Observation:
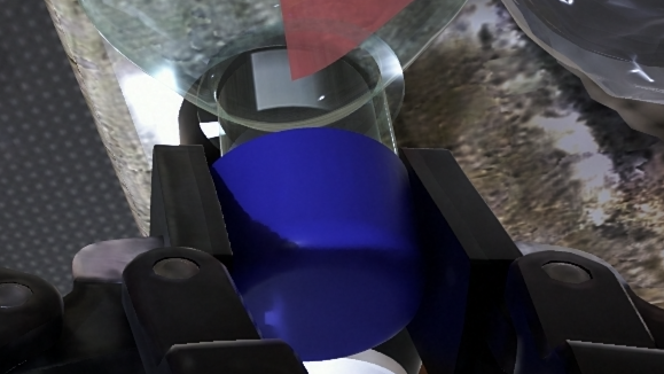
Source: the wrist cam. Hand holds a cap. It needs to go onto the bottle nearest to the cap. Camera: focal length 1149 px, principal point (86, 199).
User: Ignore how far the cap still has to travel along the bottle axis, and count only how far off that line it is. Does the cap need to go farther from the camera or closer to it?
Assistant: Closer to the camera, by 1.7 mm.
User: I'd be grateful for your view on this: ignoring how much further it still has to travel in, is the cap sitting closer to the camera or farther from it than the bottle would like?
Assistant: farther
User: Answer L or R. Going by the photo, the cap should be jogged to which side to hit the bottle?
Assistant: R
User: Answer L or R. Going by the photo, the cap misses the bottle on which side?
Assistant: L
